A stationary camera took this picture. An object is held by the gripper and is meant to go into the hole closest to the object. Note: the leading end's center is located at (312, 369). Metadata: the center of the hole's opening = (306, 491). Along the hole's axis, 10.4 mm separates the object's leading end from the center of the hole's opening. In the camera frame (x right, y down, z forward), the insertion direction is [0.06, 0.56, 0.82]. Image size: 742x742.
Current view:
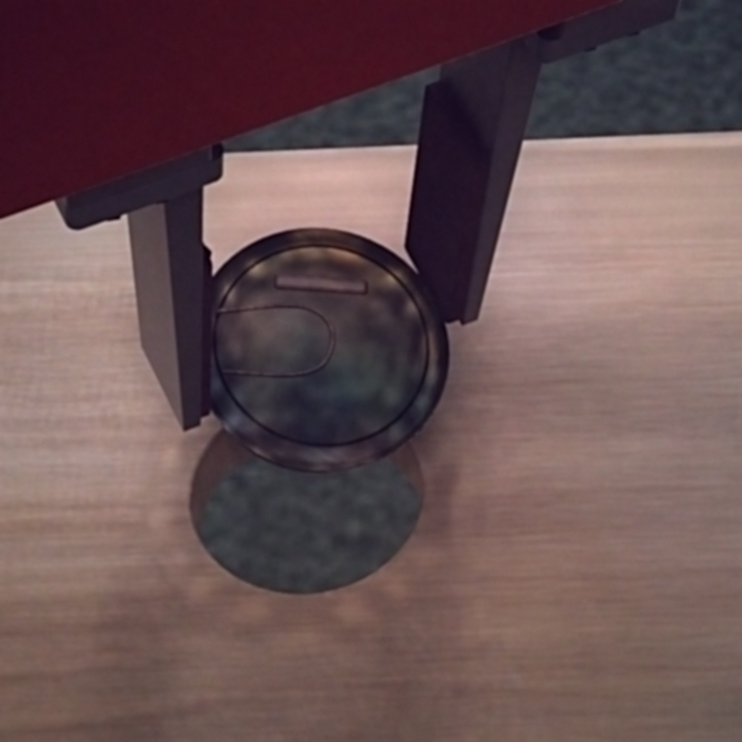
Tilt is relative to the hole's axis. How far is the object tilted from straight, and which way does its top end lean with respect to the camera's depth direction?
14 degrees, top end toward the camera

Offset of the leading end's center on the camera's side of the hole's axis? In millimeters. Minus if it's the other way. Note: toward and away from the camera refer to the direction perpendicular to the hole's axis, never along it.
-21

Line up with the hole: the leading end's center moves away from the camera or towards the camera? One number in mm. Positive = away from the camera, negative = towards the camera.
-21

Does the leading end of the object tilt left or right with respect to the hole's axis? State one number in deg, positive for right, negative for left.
-9

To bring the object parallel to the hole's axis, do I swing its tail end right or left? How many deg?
left, 9°
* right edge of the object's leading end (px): (420, 360)
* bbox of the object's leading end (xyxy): [203, 269, 420, 473]
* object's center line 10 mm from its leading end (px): (318, 350)
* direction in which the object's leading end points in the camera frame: [-0.13, 0.36, 0.92]
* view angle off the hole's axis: 32°
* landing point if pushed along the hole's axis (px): (316, 399)
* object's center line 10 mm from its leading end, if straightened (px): (308, 340)
